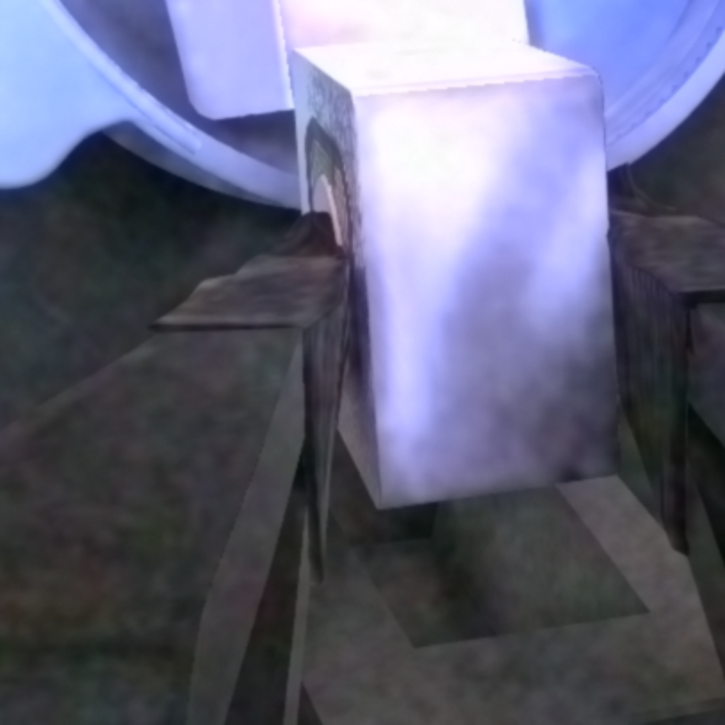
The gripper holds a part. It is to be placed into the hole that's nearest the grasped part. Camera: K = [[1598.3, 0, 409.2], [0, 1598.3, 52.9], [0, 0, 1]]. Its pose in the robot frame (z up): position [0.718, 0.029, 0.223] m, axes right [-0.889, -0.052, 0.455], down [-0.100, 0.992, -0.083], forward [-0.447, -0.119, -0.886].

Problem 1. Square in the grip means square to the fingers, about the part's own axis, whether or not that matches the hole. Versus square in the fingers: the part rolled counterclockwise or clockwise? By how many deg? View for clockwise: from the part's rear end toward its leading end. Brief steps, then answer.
Across its leading end, its midline runs from (343, 441) to (556, 412)
Square in the fingers, that would run from (342, 434) to (561, 419)
So it's rolled about 10° counterclockwise
Answer: Counterclockwise, 10°

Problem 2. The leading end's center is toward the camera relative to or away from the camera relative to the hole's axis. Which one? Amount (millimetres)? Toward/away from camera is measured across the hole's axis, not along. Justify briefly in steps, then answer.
Leading end at (451, 426), hole at (442, 491)
Gap along the axis ≈ 6.4 mm
Pushed straight in, it lands at (440, 481)
Its miss has a component of 9.4 px away from the camera
Scale that way ≈ 5.68 px/mm
Offset = 9.4 / 5.68 = 1.7 mm
Answer: Away, 1.7 mm

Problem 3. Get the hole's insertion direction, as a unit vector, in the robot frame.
[-0.09, 0.89, -0.44]

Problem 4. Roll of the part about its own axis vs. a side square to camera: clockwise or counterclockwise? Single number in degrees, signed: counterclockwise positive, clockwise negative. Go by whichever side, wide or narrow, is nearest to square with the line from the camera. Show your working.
Across its leading end, its midline runs from (343, 441) to (556, 412)
Square to the camera, that would run from (342, 433) to (561, 420)
So it's rolled about 12° counterclockwise
Answer: 12

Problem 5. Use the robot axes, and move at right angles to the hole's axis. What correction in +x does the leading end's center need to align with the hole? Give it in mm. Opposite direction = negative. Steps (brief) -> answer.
Move right ≈ 0.4 mm, along [-0.85, 0.16, 0.49]
Move away from the camera ≈ -1.7 mm, along [-0.51, -0.42, -0.75]
x: 0.4 × -0.85 + -1.7 × -0.51 = 0.5 mm
Answer: 0.5

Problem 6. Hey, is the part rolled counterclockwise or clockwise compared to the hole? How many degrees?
Clockwise, 12°

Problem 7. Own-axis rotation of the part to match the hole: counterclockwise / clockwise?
Counterclockwise

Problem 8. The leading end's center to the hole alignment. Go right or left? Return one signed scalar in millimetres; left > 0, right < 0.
-0.4

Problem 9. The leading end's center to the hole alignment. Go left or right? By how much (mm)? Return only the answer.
Right, 0.4 mm

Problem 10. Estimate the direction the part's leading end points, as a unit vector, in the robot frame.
[-0.21, 0.97, -0.16]

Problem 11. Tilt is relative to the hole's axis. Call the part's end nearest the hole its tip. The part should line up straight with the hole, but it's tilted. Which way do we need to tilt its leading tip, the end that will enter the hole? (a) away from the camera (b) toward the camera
a

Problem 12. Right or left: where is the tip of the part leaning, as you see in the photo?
right

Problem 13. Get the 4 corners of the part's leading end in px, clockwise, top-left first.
(314, 381), (505, 357), (621, 482), (381, 517)

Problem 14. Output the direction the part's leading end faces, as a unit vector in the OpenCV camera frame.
[0.06, 0.99, 0.12]

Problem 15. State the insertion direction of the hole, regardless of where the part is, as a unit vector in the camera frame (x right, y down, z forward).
[-0.17, 0.93, 0.32]

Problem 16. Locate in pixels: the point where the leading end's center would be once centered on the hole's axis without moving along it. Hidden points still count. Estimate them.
(454, 436)
